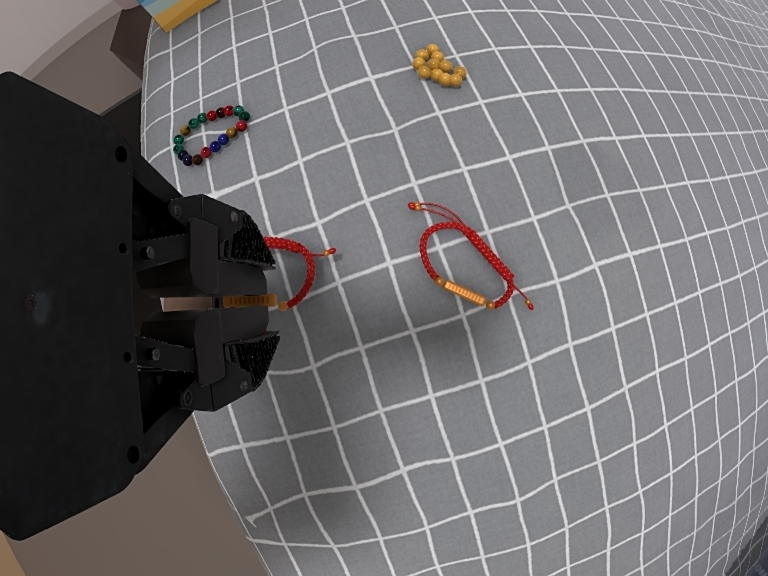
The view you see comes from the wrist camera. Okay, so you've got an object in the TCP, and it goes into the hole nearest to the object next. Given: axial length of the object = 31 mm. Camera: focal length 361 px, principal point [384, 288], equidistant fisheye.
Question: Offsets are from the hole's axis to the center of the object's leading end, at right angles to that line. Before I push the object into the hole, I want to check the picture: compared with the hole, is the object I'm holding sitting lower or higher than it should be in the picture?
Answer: higher
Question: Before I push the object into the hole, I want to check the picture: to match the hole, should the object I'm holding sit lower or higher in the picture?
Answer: lower
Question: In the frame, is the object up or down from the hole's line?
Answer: It's up from the line in the frame.
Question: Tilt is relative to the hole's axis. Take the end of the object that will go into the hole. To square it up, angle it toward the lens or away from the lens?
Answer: Away from the lens
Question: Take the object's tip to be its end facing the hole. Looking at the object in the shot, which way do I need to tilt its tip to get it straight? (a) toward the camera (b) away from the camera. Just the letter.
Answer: b
